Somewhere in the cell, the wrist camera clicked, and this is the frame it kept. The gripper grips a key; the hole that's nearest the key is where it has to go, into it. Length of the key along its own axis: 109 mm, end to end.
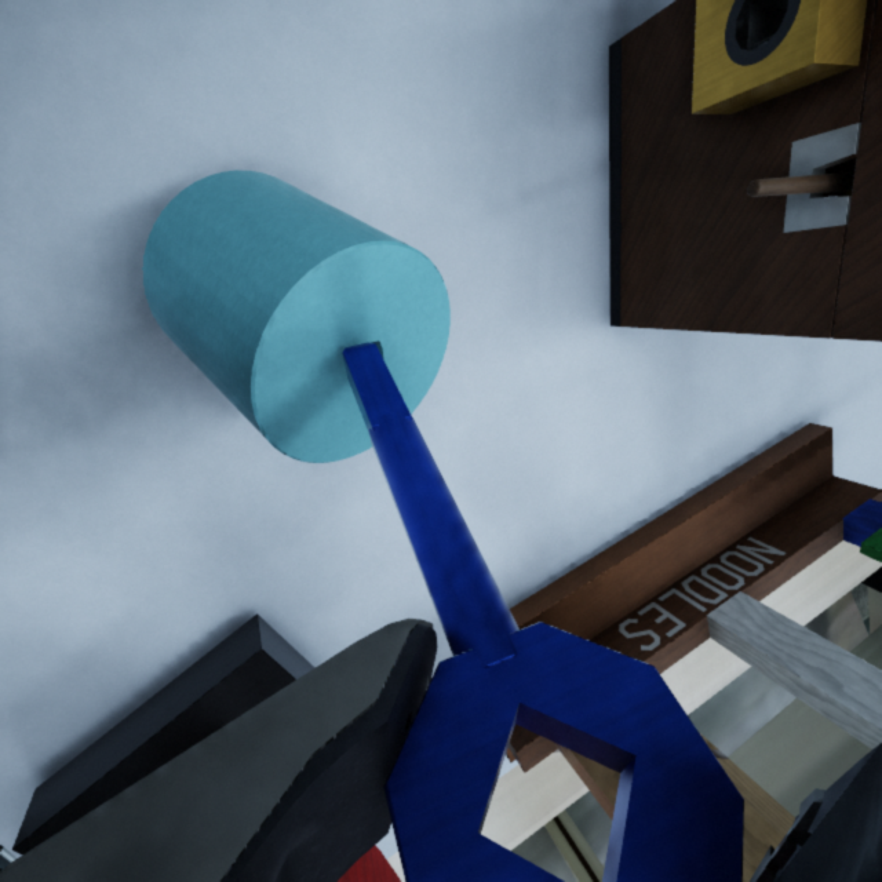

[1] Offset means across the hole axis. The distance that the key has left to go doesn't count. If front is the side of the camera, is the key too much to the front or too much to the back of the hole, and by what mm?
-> Too much to the front, 7 mm.
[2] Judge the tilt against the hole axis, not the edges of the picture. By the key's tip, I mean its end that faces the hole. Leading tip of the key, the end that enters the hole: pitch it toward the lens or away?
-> Toward the lens
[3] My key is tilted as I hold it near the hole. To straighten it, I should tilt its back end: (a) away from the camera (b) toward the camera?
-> a
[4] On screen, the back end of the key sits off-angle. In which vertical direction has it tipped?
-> Down
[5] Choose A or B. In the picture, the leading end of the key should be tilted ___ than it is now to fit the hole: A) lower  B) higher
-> A
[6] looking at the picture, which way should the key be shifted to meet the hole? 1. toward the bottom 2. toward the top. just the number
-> 1
